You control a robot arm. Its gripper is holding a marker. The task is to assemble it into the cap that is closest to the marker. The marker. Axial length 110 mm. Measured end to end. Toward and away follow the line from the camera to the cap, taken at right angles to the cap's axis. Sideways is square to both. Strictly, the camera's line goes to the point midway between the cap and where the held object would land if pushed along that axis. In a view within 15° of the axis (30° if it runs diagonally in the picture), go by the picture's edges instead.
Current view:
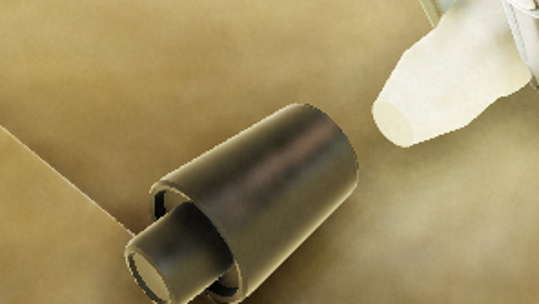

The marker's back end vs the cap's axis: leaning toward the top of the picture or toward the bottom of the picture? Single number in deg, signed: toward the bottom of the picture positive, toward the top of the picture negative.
-1

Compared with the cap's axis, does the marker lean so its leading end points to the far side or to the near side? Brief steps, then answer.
Leading end at [392, 123]
20 mm back along its center line: [476, 54]
If it were straight, that would be at [473, 60]
The difference has a component of 6.6 px to the near side
At about 4.26 px/mm, that's 6.6 / 4.26 = 1.5 mm
Its back end leans asin(1.5 / 20) = 4° that way, so its leading end points to the far side
Answer: Far side

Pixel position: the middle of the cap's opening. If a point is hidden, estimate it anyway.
[318, 149]

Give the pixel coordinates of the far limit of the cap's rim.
[298, 166]

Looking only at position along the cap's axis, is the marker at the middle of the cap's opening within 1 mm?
No

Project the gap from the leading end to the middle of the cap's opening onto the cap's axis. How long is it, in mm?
12.8 mm

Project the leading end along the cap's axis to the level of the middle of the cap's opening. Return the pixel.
[334, 170]

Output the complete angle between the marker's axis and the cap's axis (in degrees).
5
